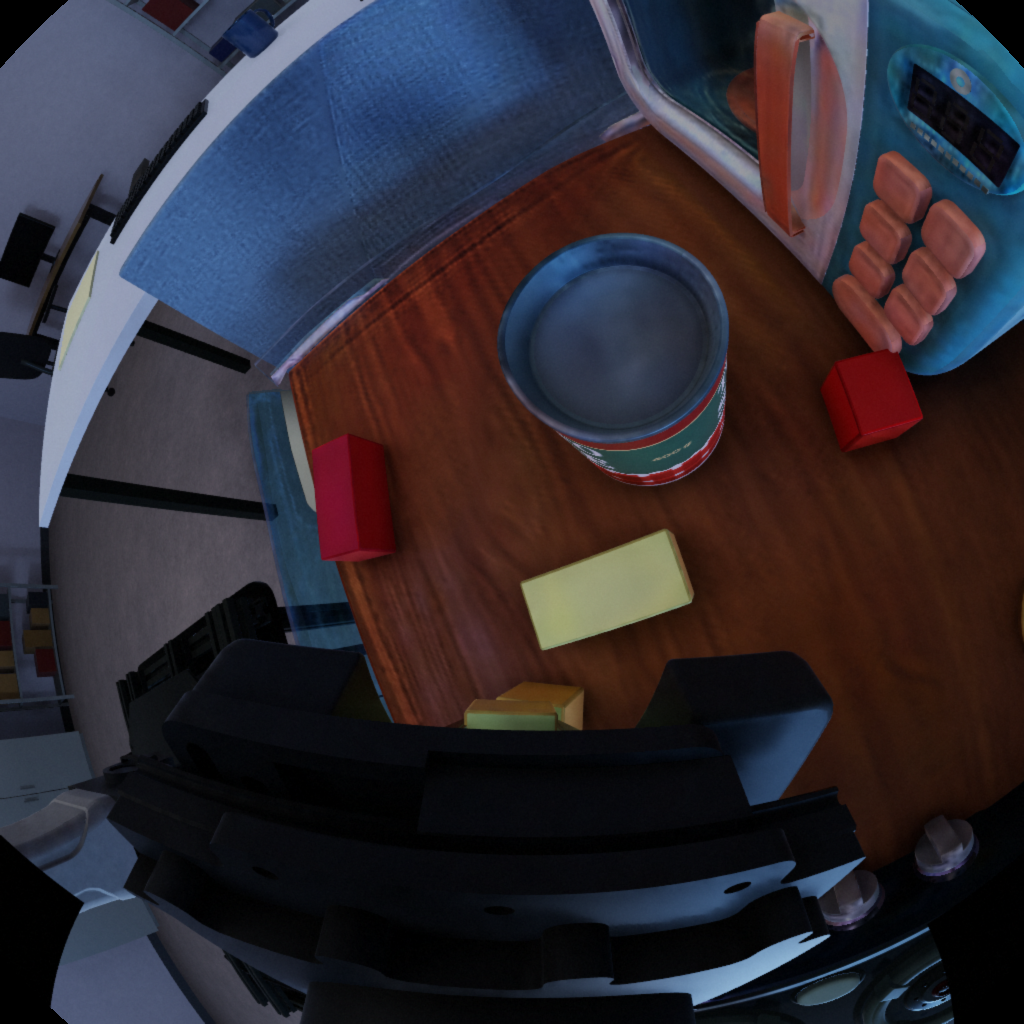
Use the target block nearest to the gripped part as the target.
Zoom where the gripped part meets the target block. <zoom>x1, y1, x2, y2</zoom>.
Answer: <zoom>430, 620, 630, 820</zoom>
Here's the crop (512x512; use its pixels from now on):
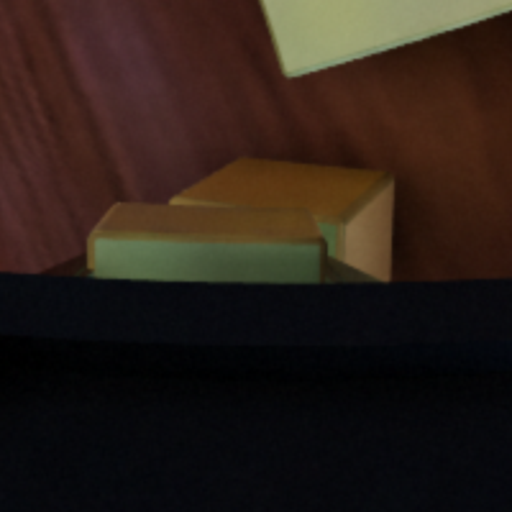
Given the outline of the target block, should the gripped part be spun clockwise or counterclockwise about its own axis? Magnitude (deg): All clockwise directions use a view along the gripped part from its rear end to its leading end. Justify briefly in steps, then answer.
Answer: Across its leading end, its midline runs from [109, 301] to [310, 305]
Matched to the target block, that would run from [109, 299] to [310, 307]
So it's rolled about 1° counterclockwise
Final answer: 1° clockwise
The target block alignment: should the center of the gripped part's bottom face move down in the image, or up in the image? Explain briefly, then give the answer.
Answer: Leading end at [210, 305], target block at [251, 294]
Gap along the axis ≈ 16.3 mm
Pushed straight on, it lands at [252, 270]
Its miss has a component of 24.0 px up in the image
Scale that way ≈ 5.79 px/mm
Offset = 24.0 / 5.79 = 4.1 mm
Final answer: down
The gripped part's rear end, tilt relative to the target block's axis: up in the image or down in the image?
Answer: up
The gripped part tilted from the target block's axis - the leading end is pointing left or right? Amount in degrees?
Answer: 24° left
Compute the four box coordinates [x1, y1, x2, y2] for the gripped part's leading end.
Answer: [107, 201, 312, 402]
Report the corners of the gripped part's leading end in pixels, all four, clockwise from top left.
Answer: [110, 201], [312, 205], [307, 402], [107, 398]
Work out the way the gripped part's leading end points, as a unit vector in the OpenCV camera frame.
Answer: [0.00, 0.26, 0.97]
